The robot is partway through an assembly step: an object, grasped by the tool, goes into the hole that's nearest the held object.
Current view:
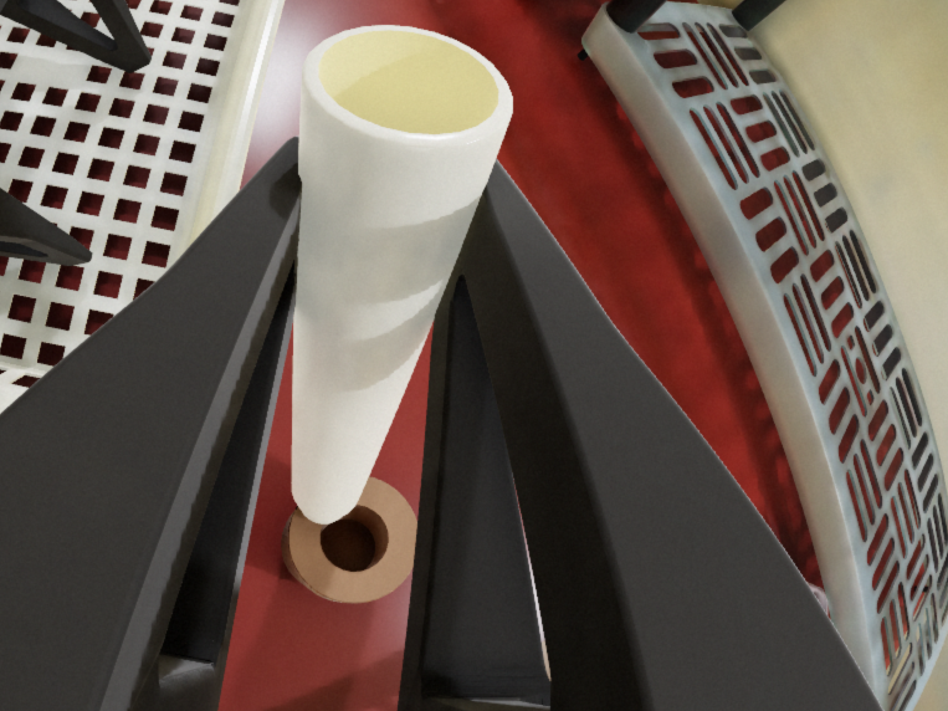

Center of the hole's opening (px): (354,538)
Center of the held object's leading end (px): (323,500)
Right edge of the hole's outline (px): (388,537)
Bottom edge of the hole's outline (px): (354,571)
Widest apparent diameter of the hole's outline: 69 px
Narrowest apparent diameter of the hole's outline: 67 px
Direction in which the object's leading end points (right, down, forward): [-0.08, 0.53, 0.85]
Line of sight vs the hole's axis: 7 degrees
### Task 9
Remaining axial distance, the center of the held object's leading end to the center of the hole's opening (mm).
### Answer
Unclear when looking along the axis: probably 0 to 15 mm. A look from the side would settle it.
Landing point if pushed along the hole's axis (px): (323,501)
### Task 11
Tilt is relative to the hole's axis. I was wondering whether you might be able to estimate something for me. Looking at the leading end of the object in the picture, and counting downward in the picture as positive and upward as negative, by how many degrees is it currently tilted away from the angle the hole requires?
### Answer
+6°
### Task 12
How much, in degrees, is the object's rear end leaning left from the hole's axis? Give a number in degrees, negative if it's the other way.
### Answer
-1
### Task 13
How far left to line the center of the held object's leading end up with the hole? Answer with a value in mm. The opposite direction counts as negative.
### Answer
-9.3
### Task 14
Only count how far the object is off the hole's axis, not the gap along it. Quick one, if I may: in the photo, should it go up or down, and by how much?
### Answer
Down, 11.2 mm
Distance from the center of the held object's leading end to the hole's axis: 14.5 mm
